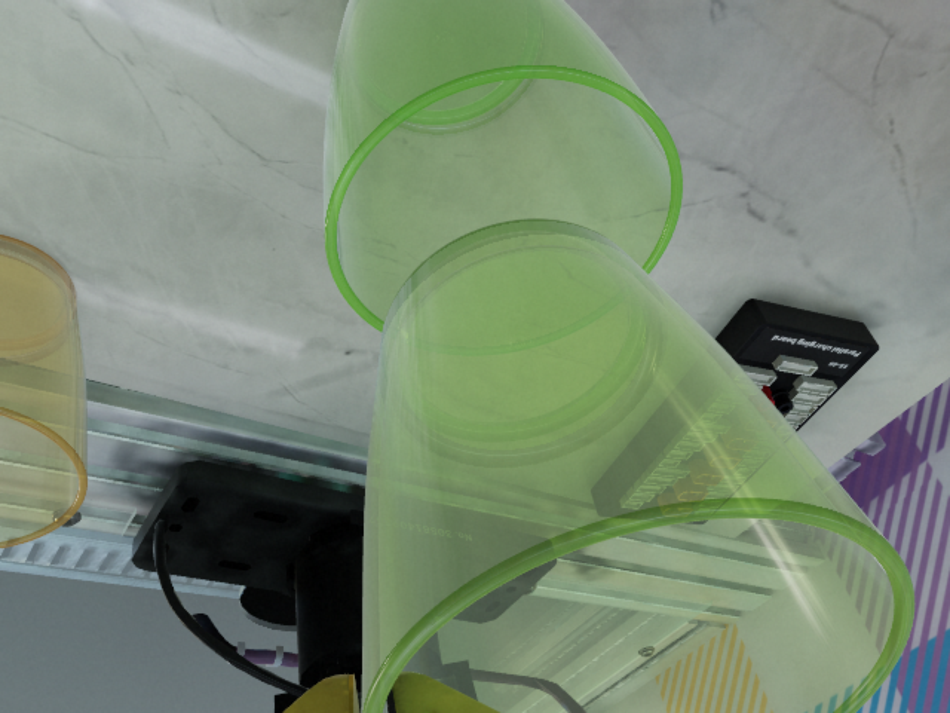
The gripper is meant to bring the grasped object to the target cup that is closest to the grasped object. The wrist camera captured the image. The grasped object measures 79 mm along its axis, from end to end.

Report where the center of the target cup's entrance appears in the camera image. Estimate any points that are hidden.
(508, 233)
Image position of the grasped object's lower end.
(515, 334)
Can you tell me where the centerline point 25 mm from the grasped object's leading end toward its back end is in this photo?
(546, 420)
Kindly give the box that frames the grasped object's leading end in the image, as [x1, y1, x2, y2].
[380, 215, 646, 434]
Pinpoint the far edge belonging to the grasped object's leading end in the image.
(546, 425)
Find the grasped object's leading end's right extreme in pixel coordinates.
(645, 290)
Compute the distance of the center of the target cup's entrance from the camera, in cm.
21.0 cm
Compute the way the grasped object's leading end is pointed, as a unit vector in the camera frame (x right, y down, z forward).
[-0.18, -0.62, 0.76]
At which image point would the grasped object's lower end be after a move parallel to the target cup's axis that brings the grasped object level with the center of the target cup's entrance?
(480, 217)
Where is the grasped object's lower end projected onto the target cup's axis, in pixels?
(546, 349)
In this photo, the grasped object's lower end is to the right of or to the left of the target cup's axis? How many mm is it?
left, 4.9 mm
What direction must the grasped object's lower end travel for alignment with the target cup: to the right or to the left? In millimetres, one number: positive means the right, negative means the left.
4.9
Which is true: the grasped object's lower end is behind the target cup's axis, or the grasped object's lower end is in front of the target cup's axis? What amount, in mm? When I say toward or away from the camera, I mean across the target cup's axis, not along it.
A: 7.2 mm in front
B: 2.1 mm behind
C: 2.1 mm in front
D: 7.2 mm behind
A
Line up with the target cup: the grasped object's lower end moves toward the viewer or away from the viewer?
away
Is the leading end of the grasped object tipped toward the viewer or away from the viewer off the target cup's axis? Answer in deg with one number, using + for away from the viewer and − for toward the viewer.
9
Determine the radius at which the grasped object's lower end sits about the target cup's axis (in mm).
8.7 mm
